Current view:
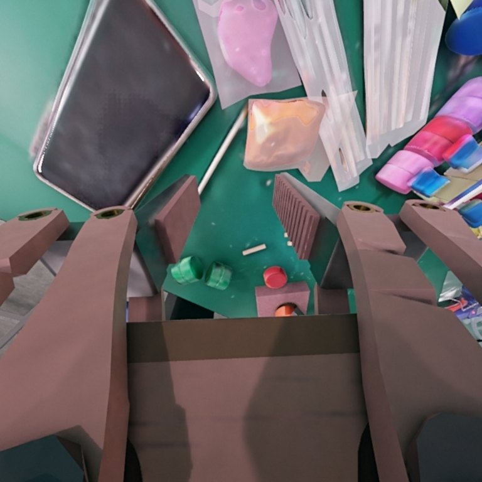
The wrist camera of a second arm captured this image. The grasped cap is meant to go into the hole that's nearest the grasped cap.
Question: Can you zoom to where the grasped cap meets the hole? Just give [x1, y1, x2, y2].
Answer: [250, 260, 350, 360]
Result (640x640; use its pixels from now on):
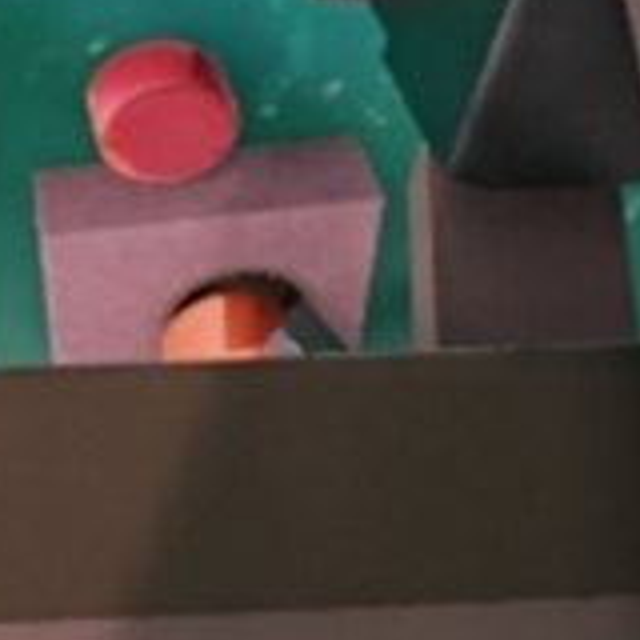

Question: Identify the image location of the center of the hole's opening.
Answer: (238, 314)

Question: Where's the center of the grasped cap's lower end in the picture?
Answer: (224, 332)

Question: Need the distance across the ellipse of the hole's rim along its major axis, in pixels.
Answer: 136 px

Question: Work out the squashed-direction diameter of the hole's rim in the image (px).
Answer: 77 px

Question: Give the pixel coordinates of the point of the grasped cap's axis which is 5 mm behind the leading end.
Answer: (231, 350)

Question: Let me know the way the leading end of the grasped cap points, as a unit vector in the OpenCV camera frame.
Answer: [-0.10, -0.54, 0.84]

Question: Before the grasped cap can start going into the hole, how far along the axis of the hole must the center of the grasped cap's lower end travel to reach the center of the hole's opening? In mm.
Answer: 3 mm

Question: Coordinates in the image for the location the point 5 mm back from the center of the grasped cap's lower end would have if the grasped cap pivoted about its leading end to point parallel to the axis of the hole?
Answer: (229, 351)

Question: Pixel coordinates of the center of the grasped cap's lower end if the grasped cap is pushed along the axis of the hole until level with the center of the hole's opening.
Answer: (221, 322)

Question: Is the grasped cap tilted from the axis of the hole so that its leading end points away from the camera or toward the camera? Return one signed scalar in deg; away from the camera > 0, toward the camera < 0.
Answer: +1

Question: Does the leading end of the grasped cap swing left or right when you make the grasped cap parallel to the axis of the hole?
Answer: right
